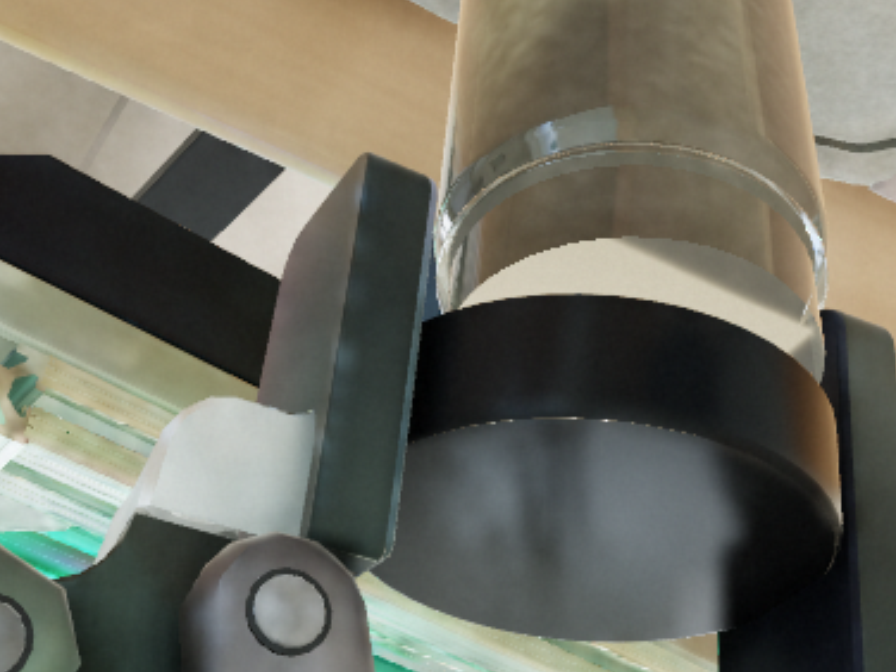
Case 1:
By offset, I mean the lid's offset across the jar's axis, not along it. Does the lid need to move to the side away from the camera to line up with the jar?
Yes

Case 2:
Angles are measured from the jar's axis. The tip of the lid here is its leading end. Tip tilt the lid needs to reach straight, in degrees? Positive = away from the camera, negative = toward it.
+6°

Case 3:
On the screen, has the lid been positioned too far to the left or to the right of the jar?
It has been positioned too far to the left.

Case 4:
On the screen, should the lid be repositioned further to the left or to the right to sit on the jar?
It should be repositioned further to the right.

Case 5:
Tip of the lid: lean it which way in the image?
Left

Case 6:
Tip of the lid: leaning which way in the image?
Right
